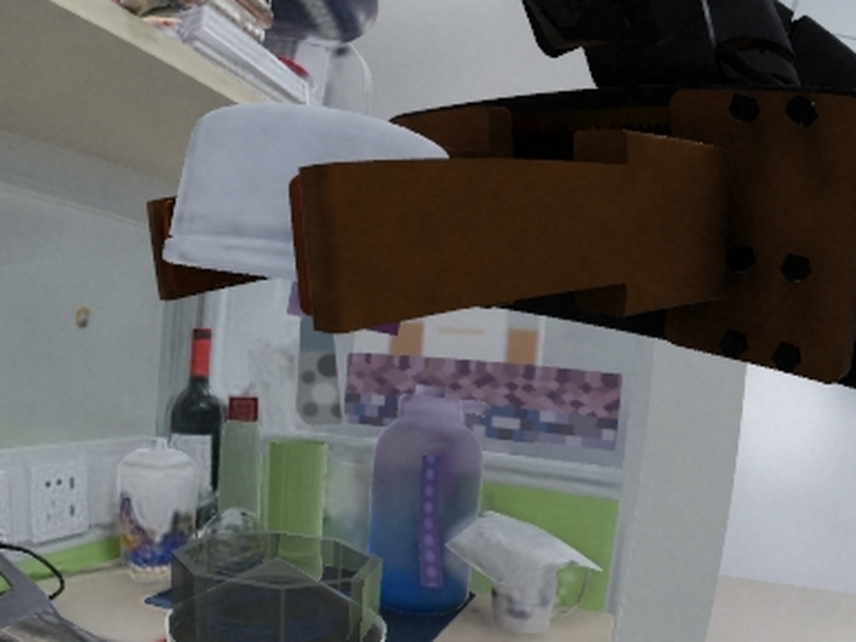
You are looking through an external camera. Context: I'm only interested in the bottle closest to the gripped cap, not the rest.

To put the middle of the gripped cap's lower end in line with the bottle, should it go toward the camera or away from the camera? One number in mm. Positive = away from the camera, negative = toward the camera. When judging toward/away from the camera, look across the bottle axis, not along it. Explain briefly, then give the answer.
Lower end at x=298, y=278, bottle at x=278, y=554
Gap along the axis ≈ 31.6 mm
Pushed straight on, it lands at x=280, y=558
Its miss has a component of 4.0 px toward the camera
Scale that way ≈ 2.29 px/mm
Offset = 4.0 / 2.29 = 1.7 mm
Answer: 1.7

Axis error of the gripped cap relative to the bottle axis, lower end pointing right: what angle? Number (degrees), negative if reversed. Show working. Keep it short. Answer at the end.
Lower end at x=298, y=278
10 mm back along its center line: x=315, y=191
If it were straight, that would be at x=308, y=193
The difference has a component of 6.7 px right
At about 9.0 px/mm, that's 6.7 / 9.0 = 0.7 mm
Its top leans asin(0.7 / 10) = 4° that way, so its lower end points left
Answer: -4

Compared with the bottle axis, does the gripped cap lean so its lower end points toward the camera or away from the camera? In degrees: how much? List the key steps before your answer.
If it were straight, the gripped cap would be seen about 99° from end-on
It's seen about 91° from end-on
Its top leans 99 - 91 = 8° toward the camera, so its lower end points away from the camera
Answer: 8° away
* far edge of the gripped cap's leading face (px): x=299, y=281
